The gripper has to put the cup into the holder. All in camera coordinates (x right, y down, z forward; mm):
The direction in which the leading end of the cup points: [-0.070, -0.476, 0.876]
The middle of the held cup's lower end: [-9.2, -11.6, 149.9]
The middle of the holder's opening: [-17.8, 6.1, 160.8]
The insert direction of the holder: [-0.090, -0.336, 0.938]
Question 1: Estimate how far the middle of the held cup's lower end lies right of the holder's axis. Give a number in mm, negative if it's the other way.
8
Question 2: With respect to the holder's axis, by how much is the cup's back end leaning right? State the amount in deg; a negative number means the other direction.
-1
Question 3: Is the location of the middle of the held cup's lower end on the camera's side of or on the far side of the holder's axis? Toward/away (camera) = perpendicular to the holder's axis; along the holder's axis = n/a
camera's side
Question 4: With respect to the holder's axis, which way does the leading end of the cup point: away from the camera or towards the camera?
towards
